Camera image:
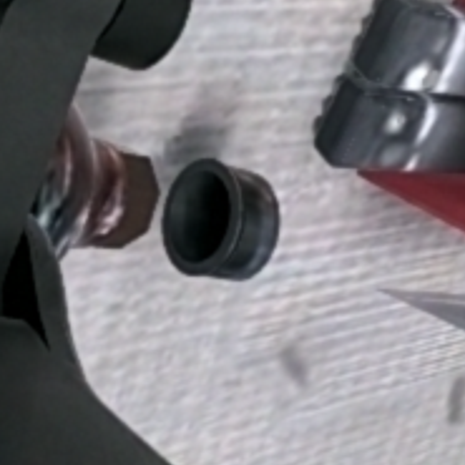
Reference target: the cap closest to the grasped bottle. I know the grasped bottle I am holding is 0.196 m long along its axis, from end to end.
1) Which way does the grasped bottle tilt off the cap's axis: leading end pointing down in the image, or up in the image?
Up
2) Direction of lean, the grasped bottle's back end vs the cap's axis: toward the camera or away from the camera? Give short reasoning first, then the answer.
Leading end at (122, 196)
20 mm back along its center line: (67, 189)
If it were straight, that would be at (60, 182)
The difference has a component of 7.5 px toward the camera
At about 2.36 px/mm, that's 7.5 / 2.36 = 3.2 mm
Its back end leans asin(3.2 / 20) = 9° that way, so its leading end points away from the camera
=> Toward
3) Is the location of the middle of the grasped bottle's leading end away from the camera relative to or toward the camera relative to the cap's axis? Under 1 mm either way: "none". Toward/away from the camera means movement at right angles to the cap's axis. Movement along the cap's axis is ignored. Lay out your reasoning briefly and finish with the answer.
Leading end at (122, 196), cap at (199, 215)
Gap along the axis ≈ 29.2 mm
Pushed straight in, it lands at (203, 214)
Its miss has a component of 4.4 px toward the camera
Scale that way ≈ 2.47 px/mm
Offset = 4.4 / 2.47 = 1.8 mm
=> Toward
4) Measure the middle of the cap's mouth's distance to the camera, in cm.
29.1 cm
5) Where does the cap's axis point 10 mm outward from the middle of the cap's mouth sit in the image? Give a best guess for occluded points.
(172, 210)
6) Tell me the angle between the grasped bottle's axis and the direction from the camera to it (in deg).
43°
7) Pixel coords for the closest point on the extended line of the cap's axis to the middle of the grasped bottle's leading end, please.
(117, 197)
